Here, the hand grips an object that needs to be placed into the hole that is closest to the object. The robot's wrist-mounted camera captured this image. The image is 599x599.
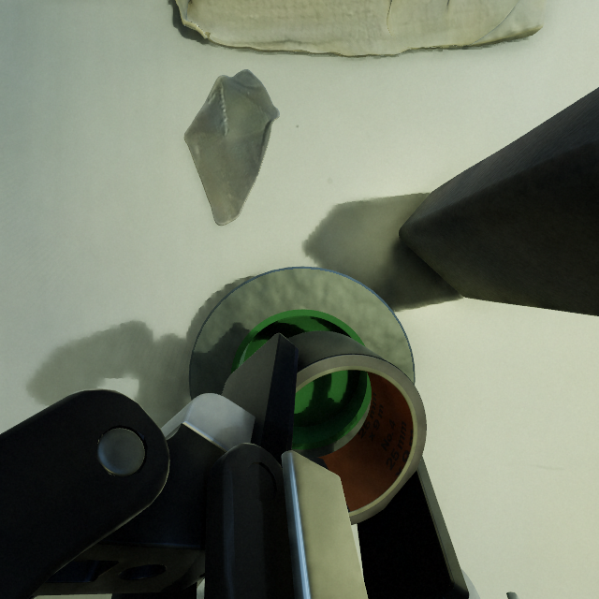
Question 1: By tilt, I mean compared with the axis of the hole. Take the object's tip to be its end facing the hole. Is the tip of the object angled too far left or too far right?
Too far left

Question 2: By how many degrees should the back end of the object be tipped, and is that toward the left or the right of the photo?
13°, toward the left.

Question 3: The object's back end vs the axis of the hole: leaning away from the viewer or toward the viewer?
Away

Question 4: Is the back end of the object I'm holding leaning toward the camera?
No.

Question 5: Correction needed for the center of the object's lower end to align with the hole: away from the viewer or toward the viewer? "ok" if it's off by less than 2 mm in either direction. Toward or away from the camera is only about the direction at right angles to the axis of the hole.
ok

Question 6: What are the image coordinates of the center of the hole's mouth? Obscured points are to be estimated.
(302, 380)

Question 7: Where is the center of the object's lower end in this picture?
(315, 401)

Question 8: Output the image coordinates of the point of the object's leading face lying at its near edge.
(311, 330)

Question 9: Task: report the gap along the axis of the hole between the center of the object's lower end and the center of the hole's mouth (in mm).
26 mm

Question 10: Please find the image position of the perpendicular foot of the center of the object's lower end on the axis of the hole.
(303, 404)

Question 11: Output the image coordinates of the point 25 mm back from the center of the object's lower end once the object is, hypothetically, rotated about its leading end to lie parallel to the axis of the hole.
(320, 438)

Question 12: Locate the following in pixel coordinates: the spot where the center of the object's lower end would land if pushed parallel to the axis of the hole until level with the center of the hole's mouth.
(312, 377)
